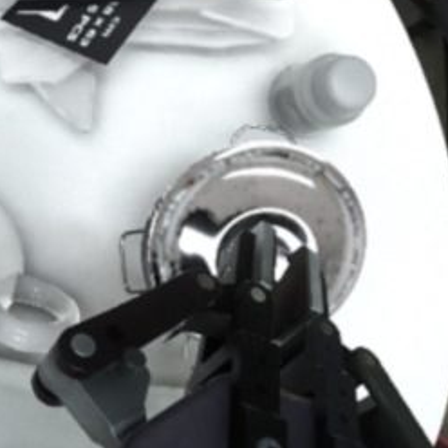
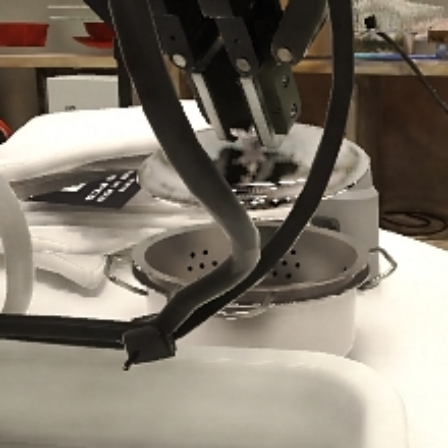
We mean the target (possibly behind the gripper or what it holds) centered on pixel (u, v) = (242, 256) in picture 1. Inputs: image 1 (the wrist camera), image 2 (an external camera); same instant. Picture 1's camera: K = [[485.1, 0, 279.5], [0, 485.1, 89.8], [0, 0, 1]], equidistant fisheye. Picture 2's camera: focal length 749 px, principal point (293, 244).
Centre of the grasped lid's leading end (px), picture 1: (261, 251)
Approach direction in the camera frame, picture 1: [-0.30, 0.16, 0.94]
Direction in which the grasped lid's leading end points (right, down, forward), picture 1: [-0.23, -0.01, 0.97]
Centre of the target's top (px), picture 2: (251, 250)
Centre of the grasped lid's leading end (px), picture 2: (253, 166)
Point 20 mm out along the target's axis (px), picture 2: (252, 204)
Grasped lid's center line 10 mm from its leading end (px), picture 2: (252, 143)
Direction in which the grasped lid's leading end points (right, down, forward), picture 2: [0.04, 0.90, 0.44]
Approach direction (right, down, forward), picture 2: [-0.02, 0.96, 0.27]
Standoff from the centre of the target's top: 34 mm
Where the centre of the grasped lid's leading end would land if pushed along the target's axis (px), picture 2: (253, 244)
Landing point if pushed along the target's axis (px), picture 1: (243, 240)
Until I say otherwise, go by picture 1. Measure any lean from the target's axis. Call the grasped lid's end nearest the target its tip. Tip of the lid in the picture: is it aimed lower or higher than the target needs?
higher
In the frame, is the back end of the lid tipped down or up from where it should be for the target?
down
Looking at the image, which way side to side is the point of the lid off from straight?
Right
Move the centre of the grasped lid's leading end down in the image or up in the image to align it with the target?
Down
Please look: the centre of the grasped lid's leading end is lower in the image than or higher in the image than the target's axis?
Higher
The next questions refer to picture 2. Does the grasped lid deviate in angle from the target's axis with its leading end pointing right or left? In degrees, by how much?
3.8° right
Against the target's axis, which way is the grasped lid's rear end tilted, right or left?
Left
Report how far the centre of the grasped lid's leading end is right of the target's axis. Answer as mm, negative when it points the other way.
1
